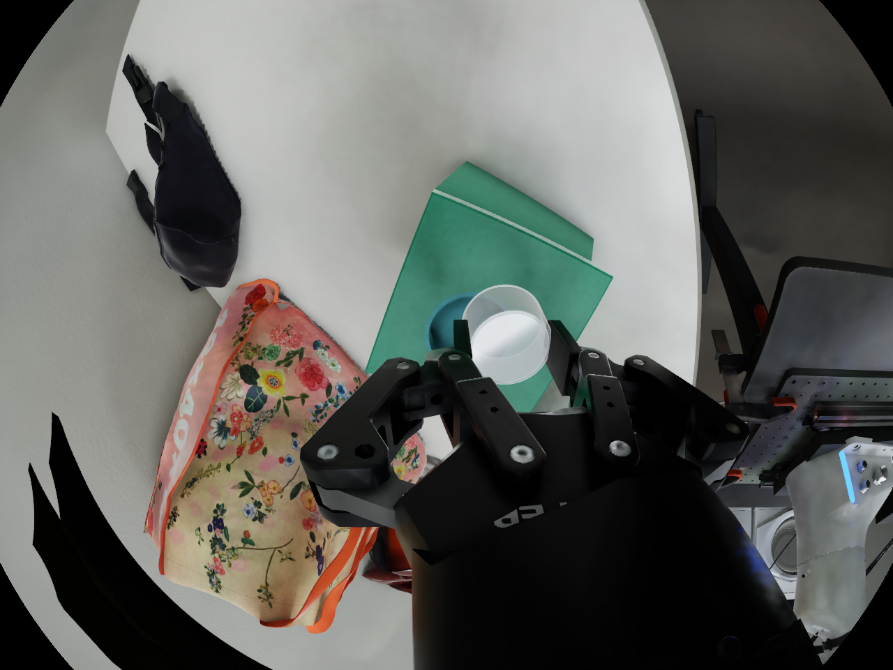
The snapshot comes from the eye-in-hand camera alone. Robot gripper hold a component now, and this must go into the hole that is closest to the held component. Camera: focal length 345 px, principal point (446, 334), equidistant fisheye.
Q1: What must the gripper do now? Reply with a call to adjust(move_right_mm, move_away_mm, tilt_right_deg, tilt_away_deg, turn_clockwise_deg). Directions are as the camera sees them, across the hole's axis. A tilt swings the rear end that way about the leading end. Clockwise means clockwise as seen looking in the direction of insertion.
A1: adjust(-19.1, 4.9, 1, -3, 0)
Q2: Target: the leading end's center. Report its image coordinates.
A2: (502, 323)
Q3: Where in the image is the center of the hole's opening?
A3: (470, 336)
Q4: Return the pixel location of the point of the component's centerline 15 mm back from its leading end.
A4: (506, 337)
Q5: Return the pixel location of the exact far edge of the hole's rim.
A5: (478, 370)
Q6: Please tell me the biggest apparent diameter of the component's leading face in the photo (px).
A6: 83
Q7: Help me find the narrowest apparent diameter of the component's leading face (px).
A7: 72
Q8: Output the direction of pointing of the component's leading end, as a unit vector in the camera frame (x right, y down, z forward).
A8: [0.00, -0.49, 0.87]
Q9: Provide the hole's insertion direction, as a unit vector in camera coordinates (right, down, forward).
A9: [0.01, -0.45, 0.90]
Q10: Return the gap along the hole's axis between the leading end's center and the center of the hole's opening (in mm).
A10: 3.7
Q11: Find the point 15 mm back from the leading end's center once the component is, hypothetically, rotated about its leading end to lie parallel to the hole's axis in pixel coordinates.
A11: (506, 335)
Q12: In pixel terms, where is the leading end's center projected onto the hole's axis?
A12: (470, 339)
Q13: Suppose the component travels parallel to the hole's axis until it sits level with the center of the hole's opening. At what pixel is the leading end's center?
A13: (501, 320)
